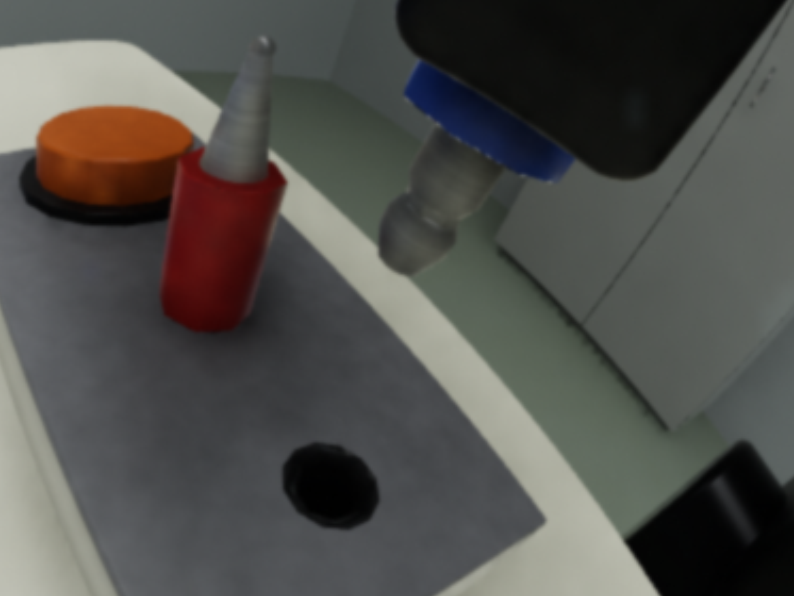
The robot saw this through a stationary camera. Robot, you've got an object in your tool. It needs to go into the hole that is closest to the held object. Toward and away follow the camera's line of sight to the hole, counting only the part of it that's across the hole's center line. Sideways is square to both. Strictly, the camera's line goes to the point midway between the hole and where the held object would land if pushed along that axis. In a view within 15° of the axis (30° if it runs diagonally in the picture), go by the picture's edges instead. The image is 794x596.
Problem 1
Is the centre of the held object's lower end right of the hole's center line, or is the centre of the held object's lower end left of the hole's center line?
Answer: Left

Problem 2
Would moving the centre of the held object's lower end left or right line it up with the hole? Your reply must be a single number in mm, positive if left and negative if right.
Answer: -5

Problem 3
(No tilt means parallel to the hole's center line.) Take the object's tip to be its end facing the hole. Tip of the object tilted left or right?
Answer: Left

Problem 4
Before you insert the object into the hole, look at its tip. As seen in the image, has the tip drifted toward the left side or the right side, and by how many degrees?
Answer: The left side, 6 degrees

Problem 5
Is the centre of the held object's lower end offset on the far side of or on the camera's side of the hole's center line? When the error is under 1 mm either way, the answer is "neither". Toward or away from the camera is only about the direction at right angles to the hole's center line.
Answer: Far side

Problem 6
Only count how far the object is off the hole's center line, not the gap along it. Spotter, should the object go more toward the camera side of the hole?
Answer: Yes

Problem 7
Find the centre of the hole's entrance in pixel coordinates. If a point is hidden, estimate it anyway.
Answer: [331, 484]

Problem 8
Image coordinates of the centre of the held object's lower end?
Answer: [397, 262]

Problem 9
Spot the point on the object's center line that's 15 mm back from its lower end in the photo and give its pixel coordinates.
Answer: [465, 153]

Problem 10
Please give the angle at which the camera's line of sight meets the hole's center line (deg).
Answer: 39 degrees

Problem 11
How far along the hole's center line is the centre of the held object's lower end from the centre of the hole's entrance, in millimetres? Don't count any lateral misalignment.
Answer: 35 mm

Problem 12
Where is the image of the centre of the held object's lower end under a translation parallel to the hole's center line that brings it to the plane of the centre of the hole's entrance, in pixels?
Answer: [308, 450]
